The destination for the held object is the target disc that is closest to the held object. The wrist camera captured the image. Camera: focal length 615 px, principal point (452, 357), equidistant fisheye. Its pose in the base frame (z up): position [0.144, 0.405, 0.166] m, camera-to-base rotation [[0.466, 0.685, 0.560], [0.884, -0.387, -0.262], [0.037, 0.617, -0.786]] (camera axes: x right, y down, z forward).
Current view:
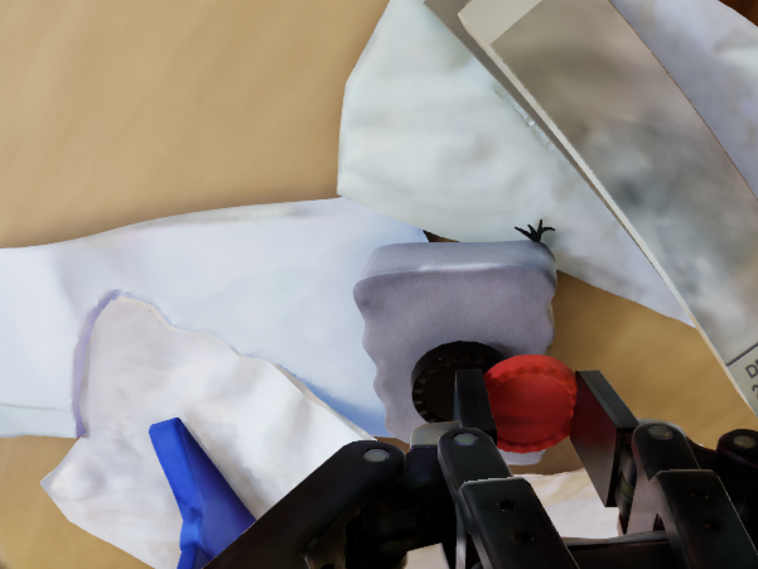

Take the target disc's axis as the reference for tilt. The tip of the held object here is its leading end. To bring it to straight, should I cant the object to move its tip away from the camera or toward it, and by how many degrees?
Tip toward the camera, 5°
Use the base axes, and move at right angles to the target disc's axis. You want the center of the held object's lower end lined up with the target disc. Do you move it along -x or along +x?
-x
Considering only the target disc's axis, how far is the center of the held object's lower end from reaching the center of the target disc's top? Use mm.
5 mm
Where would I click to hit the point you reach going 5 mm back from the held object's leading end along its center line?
(530, 409)
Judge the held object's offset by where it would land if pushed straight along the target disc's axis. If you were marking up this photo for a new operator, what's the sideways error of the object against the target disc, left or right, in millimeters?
Right, 18 mm
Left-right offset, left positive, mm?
-18 mm
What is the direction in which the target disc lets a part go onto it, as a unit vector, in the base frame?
[0.00, 0.00, -1.00]
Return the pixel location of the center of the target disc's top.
(465, 396)
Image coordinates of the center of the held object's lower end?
(527, 398)
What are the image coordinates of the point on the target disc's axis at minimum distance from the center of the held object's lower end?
(466, 408)
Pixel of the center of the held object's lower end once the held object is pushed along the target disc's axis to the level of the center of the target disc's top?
(525, 387)
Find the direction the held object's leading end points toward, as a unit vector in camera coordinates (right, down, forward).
[-0.06, -0.55, 0.83]
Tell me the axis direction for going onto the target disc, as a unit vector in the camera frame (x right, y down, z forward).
[-0.04, -0.62, 0.79]
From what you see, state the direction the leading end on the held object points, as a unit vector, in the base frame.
[0.06, -0.06, -1.00]
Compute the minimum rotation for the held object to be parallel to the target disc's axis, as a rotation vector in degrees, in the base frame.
[4, 4, 0]
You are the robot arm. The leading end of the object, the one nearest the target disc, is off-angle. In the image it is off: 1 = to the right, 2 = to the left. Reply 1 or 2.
2
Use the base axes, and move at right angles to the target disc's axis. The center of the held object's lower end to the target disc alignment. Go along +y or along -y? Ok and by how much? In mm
17 mm -y
